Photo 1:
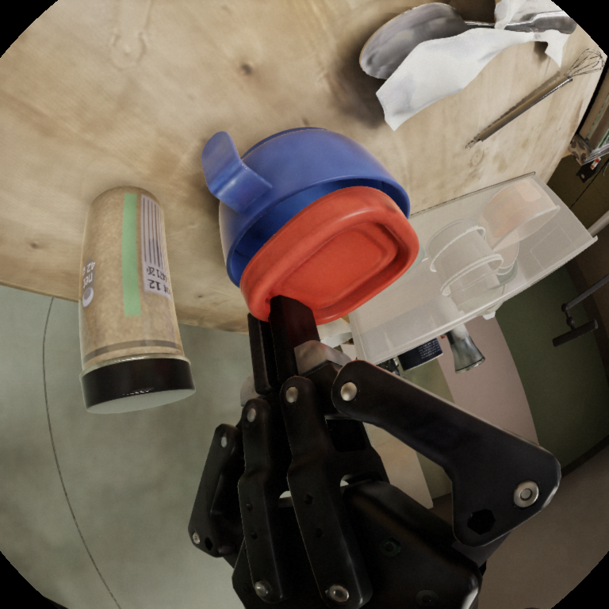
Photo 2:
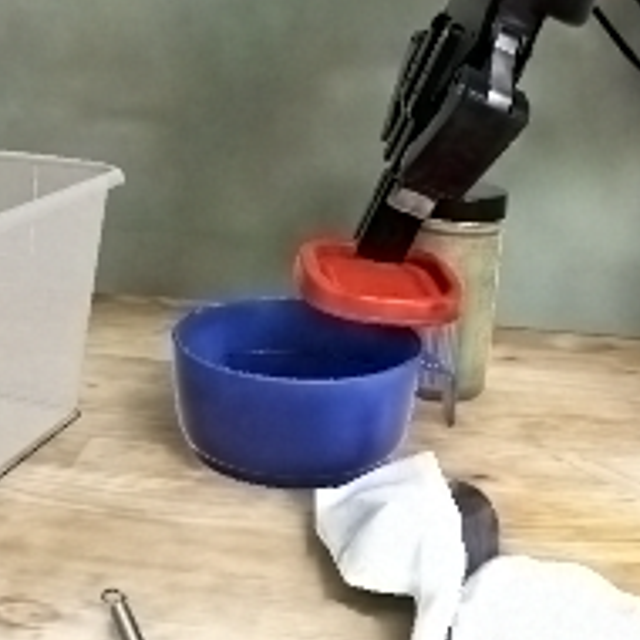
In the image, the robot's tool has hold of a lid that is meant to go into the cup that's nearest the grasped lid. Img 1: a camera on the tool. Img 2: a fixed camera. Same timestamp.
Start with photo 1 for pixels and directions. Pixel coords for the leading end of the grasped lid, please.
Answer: (331, 265)

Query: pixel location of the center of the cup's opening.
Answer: (324, 249)

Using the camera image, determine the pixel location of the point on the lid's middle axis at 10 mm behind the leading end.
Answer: (342, 285)

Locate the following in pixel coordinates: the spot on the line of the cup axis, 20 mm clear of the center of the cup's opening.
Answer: (338, 280)

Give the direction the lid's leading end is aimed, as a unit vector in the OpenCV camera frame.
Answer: [-0.37, -0.83, 0.42]

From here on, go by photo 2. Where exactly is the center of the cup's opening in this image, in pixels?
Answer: (297, 334)

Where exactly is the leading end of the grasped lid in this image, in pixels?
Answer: (373, 288)

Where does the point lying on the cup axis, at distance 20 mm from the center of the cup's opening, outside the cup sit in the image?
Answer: (299, 290)

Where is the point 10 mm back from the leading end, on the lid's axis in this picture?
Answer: (377, 266)

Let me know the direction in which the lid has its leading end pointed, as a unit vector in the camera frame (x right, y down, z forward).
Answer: [-0.12, 0.91, 0.39]

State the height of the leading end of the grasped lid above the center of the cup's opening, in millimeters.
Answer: 24.4 mm

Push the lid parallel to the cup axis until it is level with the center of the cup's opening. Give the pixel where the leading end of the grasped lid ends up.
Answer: (369, 344)

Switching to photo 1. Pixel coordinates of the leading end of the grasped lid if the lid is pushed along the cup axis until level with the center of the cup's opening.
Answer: (310, 220)

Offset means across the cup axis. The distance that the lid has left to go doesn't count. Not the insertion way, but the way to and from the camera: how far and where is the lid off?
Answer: 31.2 mm too close to the camera

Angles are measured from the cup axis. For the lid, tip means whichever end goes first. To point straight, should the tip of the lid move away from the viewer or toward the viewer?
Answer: toward

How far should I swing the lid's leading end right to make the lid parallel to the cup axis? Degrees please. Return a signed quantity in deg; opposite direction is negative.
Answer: 4

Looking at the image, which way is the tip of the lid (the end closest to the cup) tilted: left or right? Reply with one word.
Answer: left
